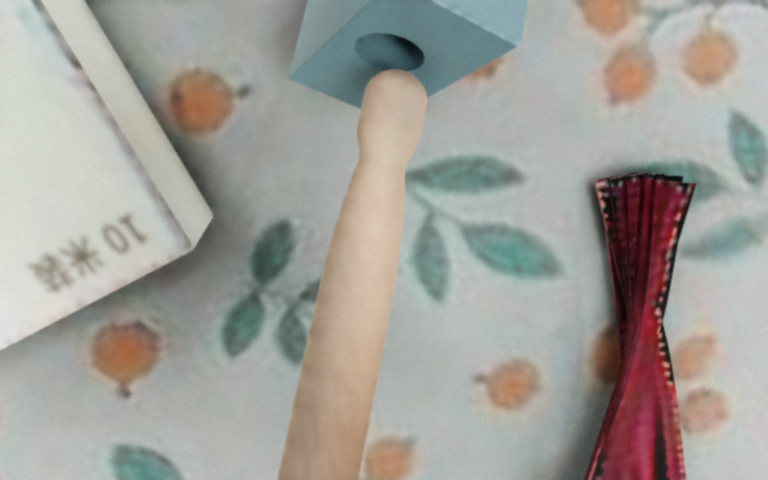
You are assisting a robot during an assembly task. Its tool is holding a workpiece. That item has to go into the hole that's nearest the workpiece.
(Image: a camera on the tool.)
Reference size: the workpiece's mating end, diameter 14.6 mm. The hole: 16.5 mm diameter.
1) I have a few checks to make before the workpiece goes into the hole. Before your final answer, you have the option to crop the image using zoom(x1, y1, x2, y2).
zoom(220, 0, 550, 330)
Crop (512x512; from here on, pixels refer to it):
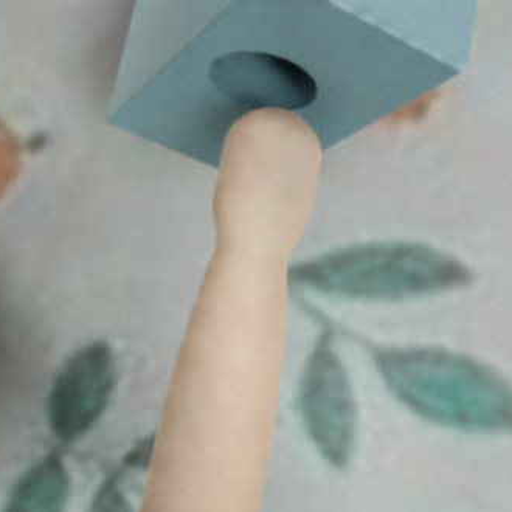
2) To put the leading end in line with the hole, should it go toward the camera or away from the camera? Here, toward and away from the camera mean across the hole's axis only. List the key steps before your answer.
Leading end at (280, 112), hole at (262, 82)
Gap along the axis ≈ 2.9 mm
Pushed straight in, it lands at (284, 95)
Its miss has a component of 7.5 px away from the camera
Scale that way ≈ 3.33 px/mm
Offset = 7.5 / 3.33 = 2.3 mm
Final answer: Toward
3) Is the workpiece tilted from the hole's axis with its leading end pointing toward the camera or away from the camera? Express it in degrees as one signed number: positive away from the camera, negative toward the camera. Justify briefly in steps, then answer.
If it were straight, the workpiece would be seen about 62° from end-on
It's seen about 65° from end-on
Its tail end leans 65 - 62 = 3° away from the camera, so its leading end points toward the camera
Final answer: -3
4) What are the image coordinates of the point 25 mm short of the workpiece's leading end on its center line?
(248, 269)
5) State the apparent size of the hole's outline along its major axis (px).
111
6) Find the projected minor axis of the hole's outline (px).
56
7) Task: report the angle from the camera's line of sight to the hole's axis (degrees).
61
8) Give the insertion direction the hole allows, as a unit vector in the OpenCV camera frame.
[0.19, -0.95, 0.23]
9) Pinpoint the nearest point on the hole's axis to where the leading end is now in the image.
(258, 100)
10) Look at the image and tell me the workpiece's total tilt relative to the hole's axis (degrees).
3
